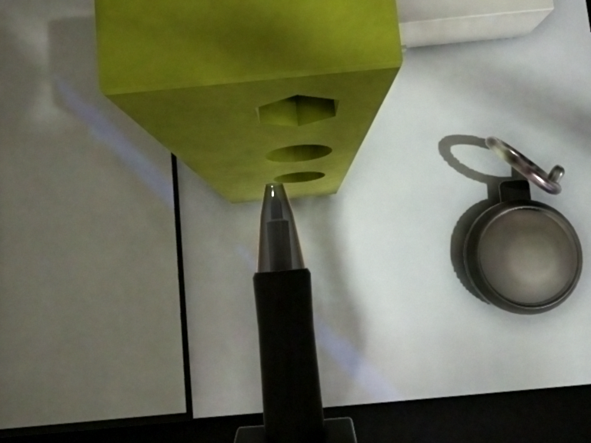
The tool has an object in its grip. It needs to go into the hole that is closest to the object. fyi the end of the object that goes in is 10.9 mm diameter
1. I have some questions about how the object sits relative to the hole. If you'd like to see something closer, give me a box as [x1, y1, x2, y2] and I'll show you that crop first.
[130, 83, 490, 443]
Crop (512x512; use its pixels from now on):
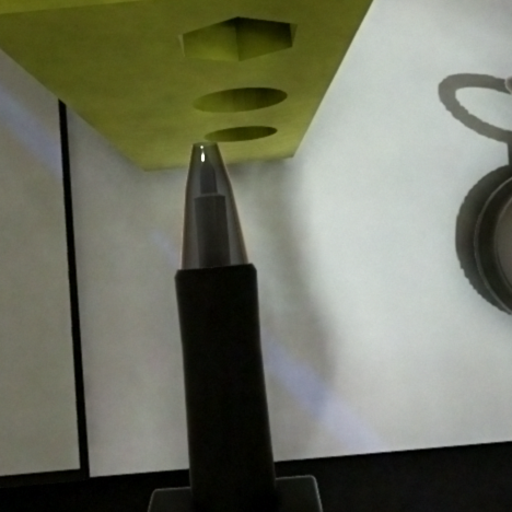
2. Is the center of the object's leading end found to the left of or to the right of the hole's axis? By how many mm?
Left, 5.2 mm
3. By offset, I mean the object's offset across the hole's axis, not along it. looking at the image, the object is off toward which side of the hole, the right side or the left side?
the left side
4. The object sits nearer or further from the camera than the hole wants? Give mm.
Further, 3.4 mm.
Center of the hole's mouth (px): (239, 100)
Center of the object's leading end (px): (205, 144)
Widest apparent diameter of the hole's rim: 97 px
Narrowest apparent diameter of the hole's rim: 23 px
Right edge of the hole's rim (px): (287, 96)
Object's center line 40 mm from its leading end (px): (229, 439)
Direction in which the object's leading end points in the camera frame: [-0.09, -0.99, 0.09]
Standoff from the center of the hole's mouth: 4.8 mm
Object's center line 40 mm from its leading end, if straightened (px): (231, 440)
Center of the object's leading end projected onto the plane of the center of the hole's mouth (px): (201, 110)
